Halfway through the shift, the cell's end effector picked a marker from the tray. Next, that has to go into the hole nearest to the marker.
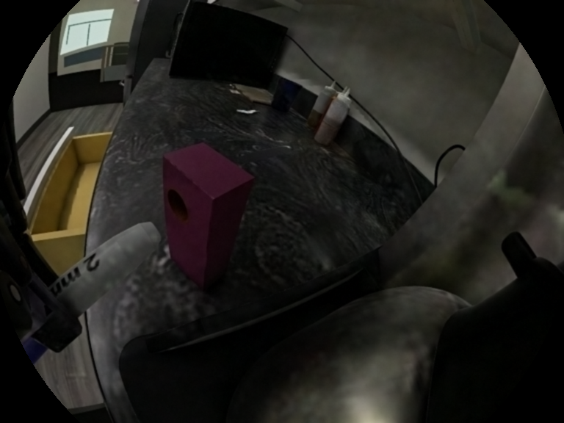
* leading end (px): (155, 230)
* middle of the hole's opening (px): (177, 205)
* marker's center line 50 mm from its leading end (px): (80, 289)
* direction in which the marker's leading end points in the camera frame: [0.52, -0.50, 0.70]
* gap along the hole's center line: 23.3 mm
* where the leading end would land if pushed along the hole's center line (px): (189, 210)
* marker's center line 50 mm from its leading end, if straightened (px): (75, 284)
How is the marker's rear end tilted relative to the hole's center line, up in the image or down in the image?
down
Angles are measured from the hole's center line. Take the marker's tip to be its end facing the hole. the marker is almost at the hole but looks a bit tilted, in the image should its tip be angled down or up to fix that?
its tip should be angled down.
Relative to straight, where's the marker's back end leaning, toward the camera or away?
It's leaning away from the camera.
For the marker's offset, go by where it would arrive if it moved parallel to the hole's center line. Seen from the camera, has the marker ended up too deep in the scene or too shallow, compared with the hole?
Too shallow
